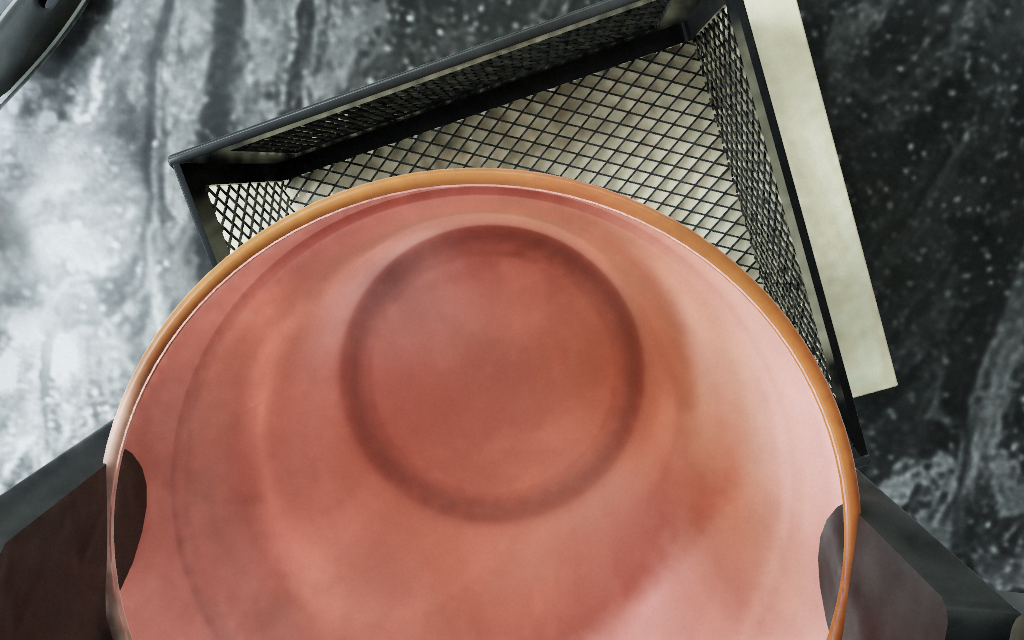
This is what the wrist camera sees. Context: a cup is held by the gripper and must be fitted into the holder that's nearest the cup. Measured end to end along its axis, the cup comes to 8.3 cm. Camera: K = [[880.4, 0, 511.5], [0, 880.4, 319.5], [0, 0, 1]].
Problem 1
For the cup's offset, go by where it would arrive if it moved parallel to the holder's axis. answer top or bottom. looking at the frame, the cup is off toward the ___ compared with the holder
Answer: bottom
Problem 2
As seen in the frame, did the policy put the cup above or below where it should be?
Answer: Below
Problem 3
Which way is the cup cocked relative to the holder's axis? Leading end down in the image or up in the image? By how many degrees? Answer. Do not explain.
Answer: 1.5° down
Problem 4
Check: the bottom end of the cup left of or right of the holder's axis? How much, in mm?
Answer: 5.3 mm left
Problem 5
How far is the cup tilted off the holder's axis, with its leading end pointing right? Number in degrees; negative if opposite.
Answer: -4.1
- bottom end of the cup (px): (492, 374)
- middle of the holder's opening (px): (521, 310)
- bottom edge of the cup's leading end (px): (492, 514)
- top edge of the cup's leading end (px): (491, 227)
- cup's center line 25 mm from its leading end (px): (489, 407)
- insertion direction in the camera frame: [0.07, -0.18, 0.98]
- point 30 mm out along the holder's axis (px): (510, 341)
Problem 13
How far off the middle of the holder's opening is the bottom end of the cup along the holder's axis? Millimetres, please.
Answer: Hard to tell from nearly end-on: about 0 to 18 mm. A side view would settle it.
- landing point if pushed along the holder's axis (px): (494, 369)
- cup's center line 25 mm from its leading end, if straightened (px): (478, 411)
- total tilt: 4.4°
